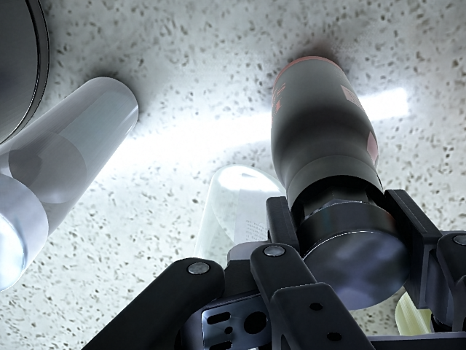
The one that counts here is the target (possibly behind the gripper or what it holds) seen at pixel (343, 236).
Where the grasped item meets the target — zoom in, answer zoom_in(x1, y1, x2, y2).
zoom_in(250, 140, 450, 340)
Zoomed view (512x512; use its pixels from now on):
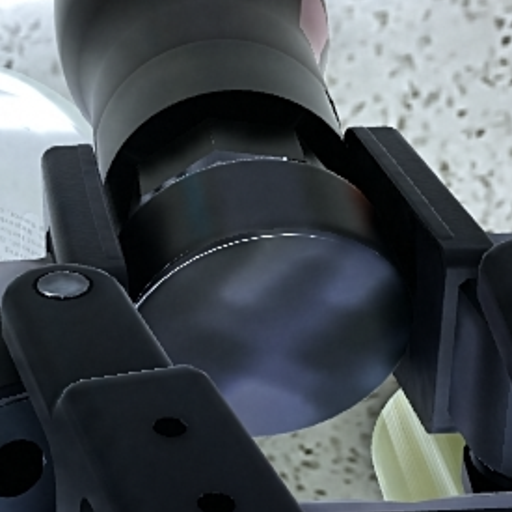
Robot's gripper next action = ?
Tilt the grasped item's tail end 3° left and 11° toward the camera, pivoting on its leading end. Then slide it straight on.
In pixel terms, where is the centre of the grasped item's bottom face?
(243, 264)
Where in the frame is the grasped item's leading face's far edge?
(264, 358)
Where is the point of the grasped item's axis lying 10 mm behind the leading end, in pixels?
(262, 325)
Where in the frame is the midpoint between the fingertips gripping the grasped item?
(215, 202)
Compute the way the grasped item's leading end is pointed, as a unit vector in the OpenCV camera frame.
[-0.02, -0.57, 0.82]
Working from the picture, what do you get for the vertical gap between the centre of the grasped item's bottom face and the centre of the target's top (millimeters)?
3.9
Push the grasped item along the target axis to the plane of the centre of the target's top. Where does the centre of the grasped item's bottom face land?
(239, 246)
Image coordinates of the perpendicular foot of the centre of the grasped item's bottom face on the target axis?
(243, 266)
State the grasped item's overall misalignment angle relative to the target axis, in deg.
11
